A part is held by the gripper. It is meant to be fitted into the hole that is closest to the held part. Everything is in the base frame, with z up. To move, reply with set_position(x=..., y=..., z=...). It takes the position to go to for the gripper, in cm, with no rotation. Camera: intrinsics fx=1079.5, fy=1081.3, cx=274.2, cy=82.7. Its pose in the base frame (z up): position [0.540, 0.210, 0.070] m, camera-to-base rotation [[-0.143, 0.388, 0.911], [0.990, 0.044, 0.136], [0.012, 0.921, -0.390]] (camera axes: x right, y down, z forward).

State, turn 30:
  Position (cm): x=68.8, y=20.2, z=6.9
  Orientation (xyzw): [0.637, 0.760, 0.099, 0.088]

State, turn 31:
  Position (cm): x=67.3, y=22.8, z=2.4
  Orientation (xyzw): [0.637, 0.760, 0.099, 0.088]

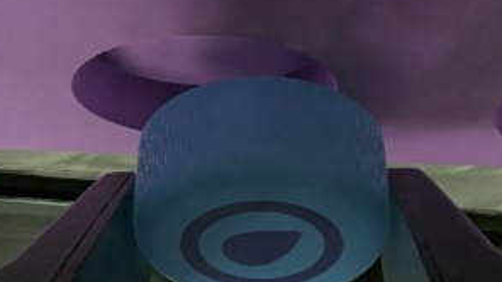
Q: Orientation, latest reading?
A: [0.637, 0.760, 0.099, 0.088]
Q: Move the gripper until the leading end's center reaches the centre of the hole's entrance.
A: set_position(x=66.9, y=22.0, z=1.7)
